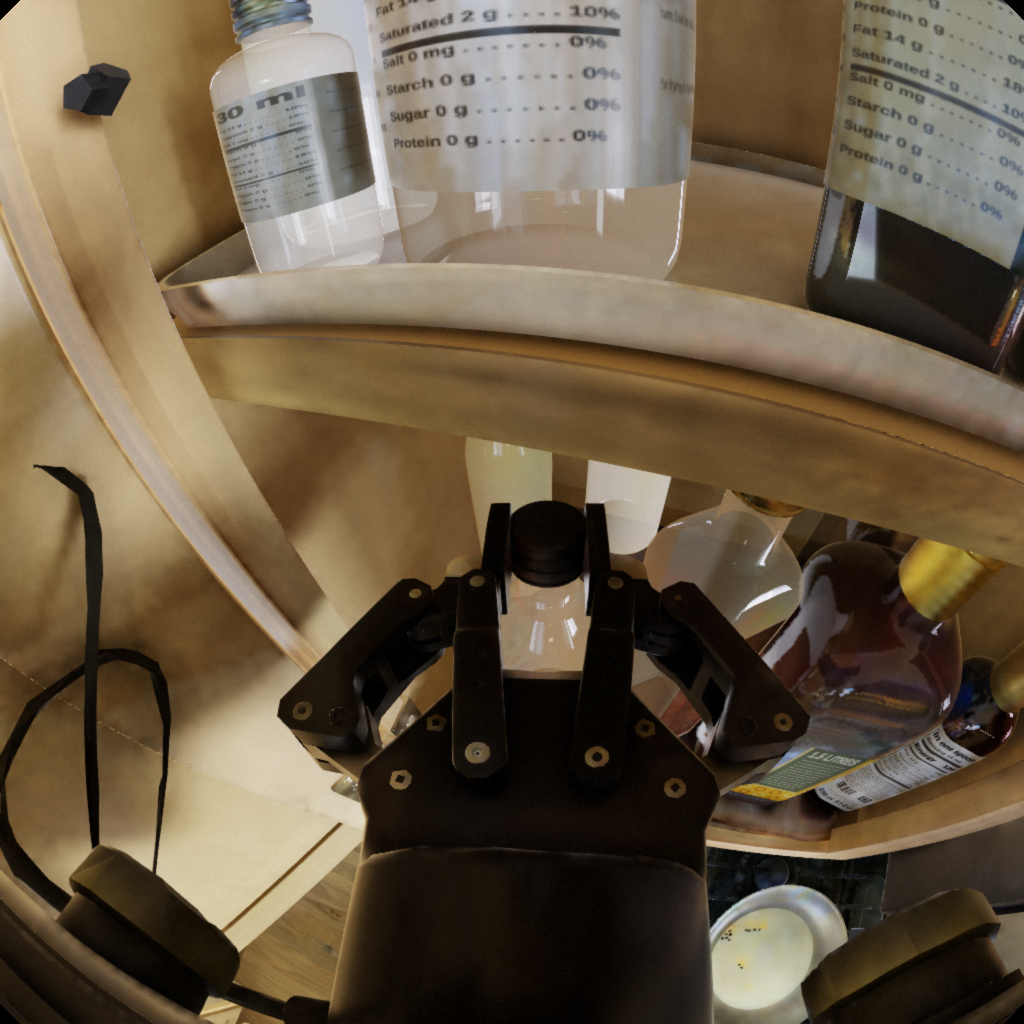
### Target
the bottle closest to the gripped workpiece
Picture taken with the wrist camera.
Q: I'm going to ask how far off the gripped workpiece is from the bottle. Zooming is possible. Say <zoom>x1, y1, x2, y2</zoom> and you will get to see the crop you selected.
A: <zoom>460, 500, 580, 620</zoom>
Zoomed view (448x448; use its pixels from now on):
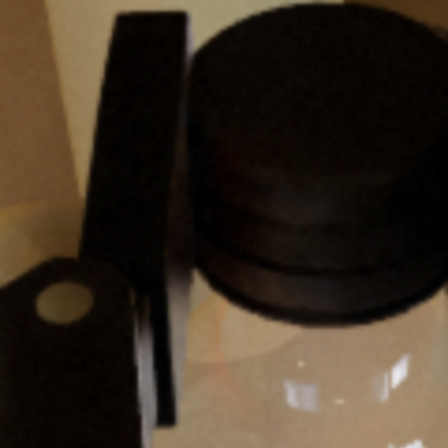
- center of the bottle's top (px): (330, 252)
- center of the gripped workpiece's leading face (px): (328, 228)
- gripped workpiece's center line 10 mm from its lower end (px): (327, 153)
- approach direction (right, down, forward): [0.06, 0.65, 0.76]
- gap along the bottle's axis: 5.0 mm
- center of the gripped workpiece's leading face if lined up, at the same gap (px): (330, 225)
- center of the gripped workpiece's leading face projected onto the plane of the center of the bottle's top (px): (328, 255)
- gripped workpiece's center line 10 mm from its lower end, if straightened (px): (327, 170)
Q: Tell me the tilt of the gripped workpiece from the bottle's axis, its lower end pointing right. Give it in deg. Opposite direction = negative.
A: 0
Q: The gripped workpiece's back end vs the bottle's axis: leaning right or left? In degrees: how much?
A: 0°
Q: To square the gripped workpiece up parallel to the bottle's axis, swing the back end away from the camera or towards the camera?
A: towards
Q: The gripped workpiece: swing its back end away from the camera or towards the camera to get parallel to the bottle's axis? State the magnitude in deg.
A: 13° towards
